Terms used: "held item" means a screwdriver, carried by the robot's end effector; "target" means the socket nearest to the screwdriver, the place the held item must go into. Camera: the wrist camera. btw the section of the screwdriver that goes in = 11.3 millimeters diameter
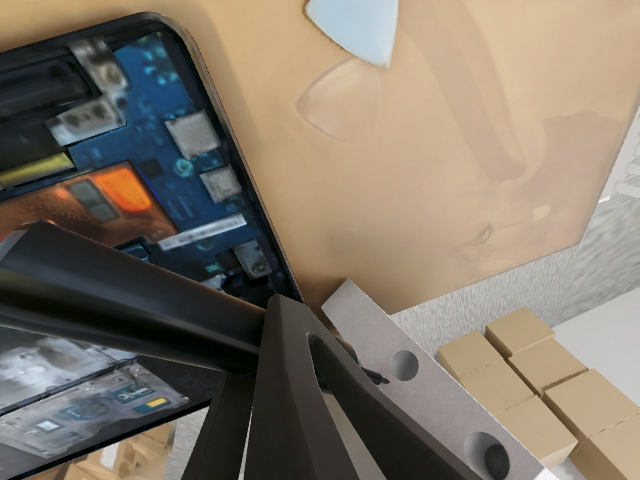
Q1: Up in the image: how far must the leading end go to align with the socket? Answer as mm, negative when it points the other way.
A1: +7.0
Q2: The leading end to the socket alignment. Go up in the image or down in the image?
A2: Up
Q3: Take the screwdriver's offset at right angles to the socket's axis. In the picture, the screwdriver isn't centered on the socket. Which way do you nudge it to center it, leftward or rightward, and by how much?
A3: Rightward, 7.3 mm
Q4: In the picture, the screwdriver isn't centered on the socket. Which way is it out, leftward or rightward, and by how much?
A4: Leftward, 7.3 mm
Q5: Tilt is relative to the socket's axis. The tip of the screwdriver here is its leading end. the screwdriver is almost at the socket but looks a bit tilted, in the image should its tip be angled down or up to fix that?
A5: its tip should be angled down.
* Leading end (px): (389, 382)
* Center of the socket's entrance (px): (404, 365)
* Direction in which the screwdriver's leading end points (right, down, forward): [0.66, 0.47, 0.59]
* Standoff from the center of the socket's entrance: 3.7 mm
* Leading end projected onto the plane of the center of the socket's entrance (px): (392, 384)
